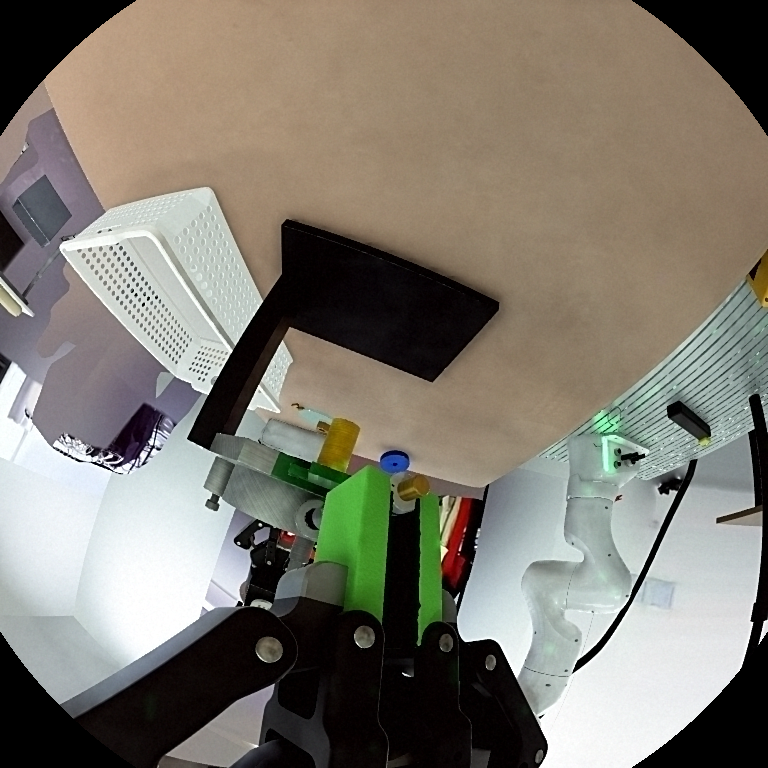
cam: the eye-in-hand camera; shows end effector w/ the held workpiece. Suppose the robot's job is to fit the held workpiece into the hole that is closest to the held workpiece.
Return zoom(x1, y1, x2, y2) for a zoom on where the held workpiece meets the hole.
zoom(280, 470, 380, 570)
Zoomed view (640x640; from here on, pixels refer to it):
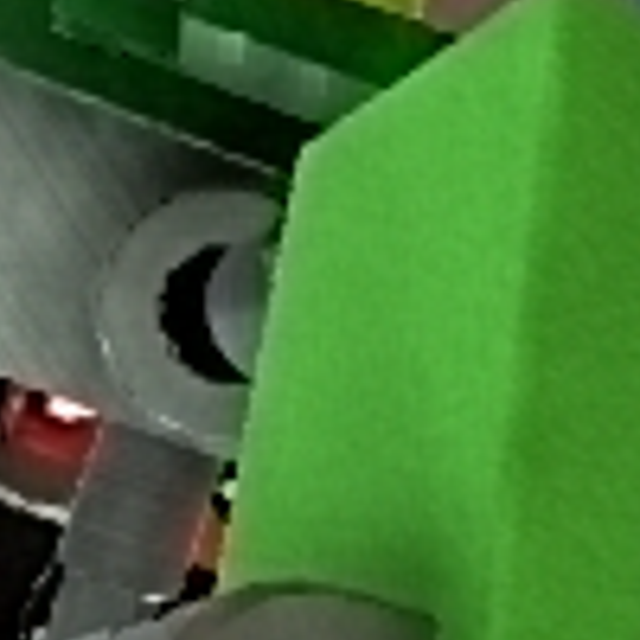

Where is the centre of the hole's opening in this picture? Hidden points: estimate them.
(228, 313)

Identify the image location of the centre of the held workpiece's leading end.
(274, 311)

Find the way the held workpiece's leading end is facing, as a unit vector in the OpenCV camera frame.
[-0.60, 0.47, 0.64]

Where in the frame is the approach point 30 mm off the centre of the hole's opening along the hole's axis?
(243, 317)

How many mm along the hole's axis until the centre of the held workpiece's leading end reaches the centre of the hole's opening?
Can't tell exactly when looking along the axis: probably 20 to 37 mm. A look from the side would help.

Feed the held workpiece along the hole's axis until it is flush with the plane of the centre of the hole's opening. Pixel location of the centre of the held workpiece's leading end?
(255, 309)

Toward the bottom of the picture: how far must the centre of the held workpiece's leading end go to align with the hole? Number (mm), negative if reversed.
0.5

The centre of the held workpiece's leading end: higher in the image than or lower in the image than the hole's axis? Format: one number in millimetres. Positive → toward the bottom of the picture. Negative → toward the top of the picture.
-0.5
